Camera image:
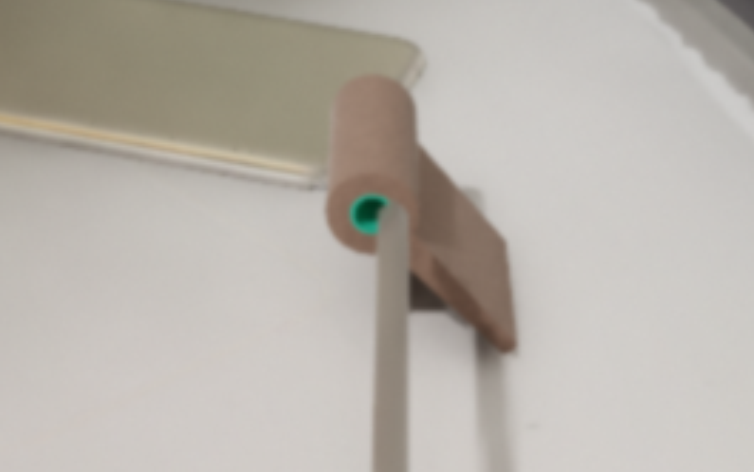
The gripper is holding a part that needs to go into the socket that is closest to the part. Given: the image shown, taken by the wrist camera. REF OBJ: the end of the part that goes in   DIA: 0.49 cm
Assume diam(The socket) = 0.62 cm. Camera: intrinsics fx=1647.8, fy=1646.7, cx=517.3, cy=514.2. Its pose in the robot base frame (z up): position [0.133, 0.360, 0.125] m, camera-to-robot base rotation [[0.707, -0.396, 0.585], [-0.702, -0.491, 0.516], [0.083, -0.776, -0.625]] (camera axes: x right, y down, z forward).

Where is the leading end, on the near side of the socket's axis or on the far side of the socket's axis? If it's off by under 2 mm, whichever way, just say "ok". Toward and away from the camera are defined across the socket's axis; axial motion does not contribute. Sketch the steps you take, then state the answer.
Leading end at (393, 200), socket at (372, 214)
Gap along the axis ≈ 10.0 mm
Pushed straight in, it lands at (393, 172)
Its miss has a component of 43.0 px to the near side
Scale that way ≈ 5.32 px/mm
Offset = 43.0 / 5.32 = 8.1 mm
Answer: Near side

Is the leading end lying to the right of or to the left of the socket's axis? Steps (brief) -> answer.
Leading end at (393, 200), socket at (372, 214)
Gap along the axis ≈ 10.0 mm
Pushed straight in, it lands at (393, 172)
Its miss has a component of 20.3 px right
Scale that way ≈ 5.94 px/mm
Offset = 20.3 / 5.94 = 3.4 mm
Answer: Right

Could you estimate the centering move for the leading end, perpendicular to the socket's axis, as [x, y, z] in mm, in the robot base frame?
[-2.4, 2.1, -8.2]

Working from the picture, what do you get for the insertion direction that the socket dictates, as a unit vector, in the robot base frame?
[0.66, 0.75, 0.00]

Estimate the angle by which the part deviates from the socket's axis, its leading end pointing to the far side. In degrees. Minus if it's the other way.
0

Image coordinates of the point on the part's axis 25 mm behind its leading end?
(392, 280)

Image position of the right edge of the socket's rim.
(390, 214)

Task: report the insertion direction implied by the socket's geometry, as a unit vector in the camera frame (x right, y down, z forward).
[-0.06, -0.63, 0.77]

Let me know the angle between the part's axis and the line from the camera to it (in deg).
28

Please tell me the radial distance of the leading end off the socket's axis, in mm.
8.8
